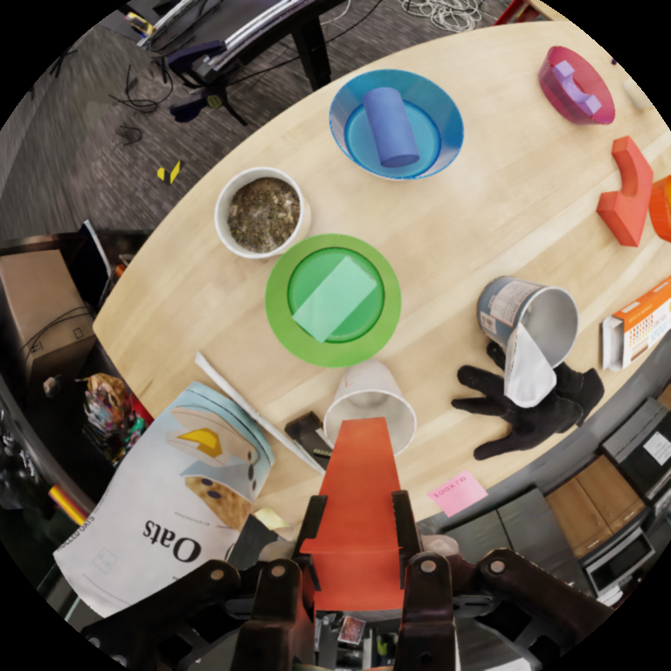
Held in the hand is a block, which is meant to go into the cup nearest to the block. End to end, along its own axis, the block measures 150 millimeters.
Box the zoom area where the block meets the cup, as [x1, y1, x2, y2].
[270, 340, 550, 620]
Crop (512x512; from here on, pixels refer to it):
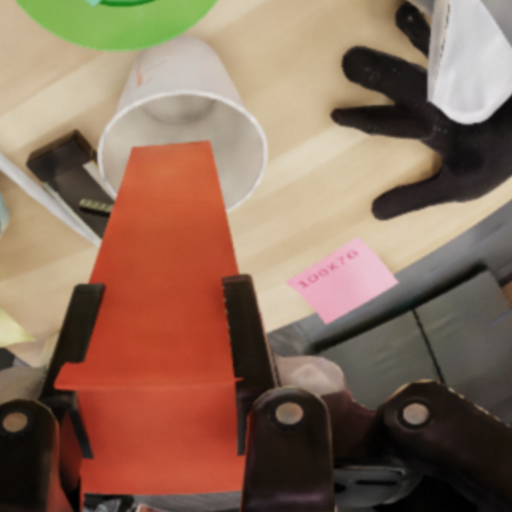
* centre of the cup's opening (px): (182, 164)
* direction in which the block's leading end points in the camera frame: [0.11, 0.01, 0.99]
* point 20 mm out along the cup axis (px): (184, 192)
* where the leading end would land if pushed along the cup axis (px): (173, 173)
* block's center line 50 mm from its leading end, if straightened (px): (175, 262)
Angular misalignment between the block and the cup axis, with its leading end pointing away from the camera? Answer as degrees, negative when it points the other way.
+18
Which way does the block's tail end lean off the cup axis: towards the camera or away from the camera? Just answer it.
towards
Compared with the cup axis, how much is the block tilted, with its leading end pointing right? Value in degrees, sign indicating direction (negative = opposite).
+1
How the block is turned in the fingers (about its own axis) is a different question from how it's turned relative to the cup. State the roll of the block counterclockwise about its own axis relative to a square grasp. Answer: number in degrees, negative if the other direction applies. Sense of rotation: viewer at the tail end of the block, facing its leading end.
-1
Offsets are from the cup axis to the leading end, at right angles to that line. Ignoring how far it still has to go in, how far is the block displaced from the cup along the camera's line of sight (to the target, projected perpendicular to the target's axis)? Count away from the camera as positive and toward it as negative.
+5.2 mm
